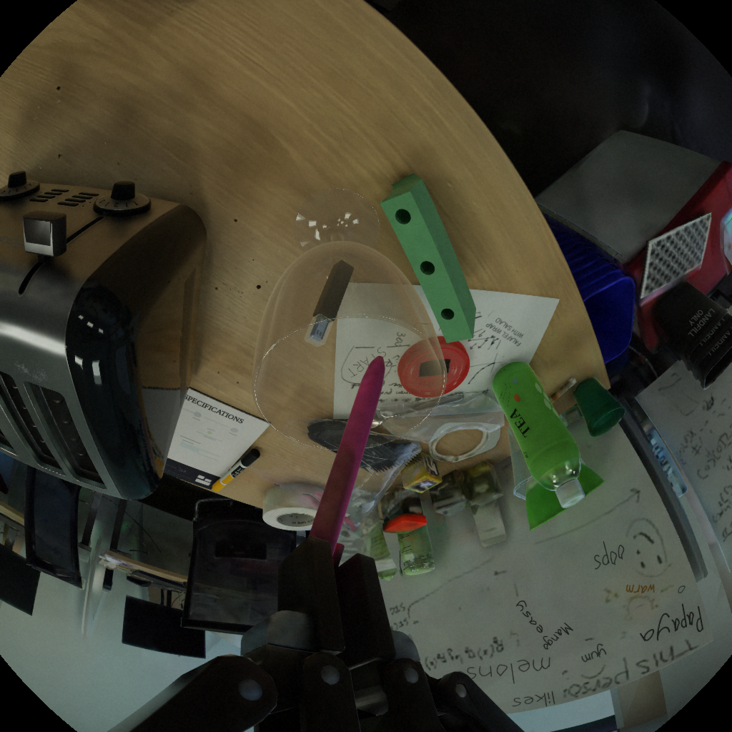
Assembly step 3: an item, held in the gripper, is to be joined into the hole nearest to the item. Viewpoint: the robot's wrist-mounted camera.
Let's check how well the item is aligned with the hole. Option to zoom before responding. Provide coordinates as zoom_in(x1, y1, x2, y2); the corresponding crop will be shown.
zoom_in(230, 210, 500, 480)
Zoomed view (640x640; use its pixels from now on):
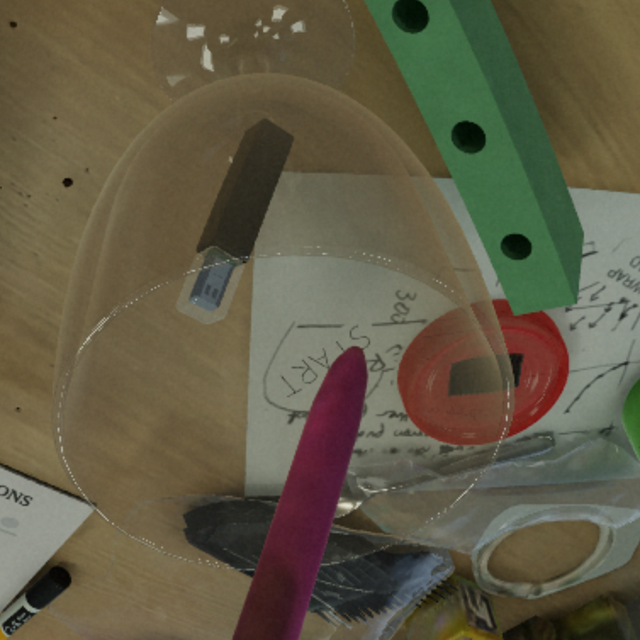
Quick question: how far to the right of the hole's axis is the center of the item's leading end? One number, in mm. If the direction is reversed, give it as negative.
-6
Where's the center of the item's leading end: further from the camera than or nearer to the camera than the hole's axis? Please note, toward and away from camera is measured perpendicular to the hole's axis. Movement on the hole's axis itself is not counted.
nearer
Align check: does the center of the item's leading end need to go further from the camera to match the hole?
yes
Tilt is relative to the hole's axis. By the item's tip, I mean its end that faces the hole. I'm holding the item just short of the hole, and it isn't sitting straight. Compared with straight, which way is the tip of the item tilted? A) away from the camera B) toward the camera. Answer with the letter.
B
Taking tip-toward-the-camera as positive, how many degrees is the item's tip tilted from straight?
1.9 degrees
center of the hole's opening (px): (468, 137)
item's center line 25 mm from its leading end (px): (326, 446)
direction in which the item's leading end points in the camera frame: [0.25, -0.73, 0.64]
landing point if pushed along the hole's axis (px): (457, 113)
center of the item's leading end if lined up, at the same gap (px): (376, 380)
